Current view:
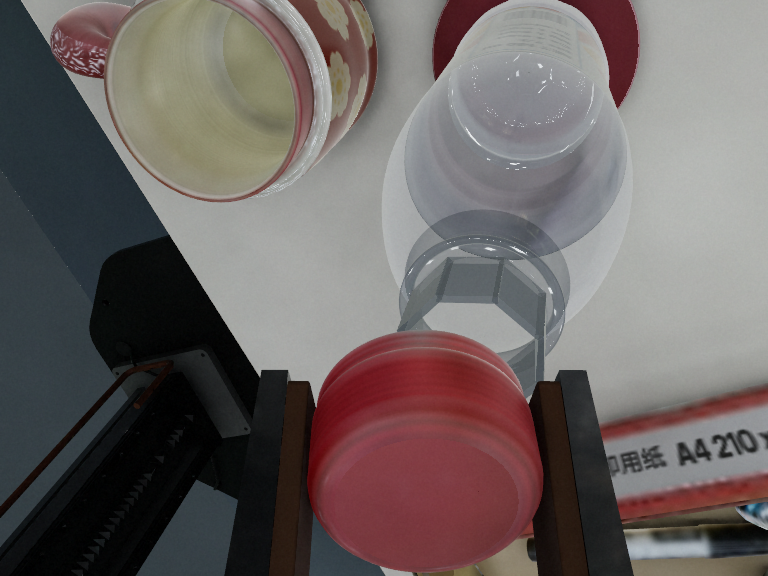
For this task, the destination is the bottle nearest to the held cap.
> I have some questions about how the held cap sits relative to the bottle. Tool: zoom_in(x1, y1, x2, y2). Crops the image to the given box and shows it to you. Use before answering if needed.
zoom_in(260, 120, 680, 540)
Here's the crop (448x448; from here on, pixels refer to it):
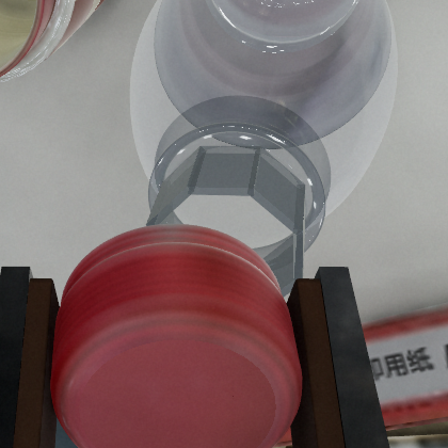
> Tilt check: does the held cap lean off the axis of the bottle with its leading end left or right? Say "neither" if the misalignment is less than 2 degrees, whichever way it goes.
Left
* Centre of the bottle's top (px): x=223, y=254
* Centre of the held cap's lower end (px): x=171, y=313
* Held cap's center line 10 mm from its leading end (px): x=173, y=363
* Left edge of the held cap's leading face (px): x=61, y=299
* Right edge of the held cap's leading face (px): x=278, y=326
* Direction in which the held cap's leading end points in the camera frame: [0.01, -0.51, 0.86]
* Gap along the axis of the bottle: 17.6 mm
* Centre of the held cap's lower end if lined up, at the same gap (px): x=208, y=325
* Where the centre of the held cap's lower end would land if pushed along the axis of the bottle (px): x=190, y=243
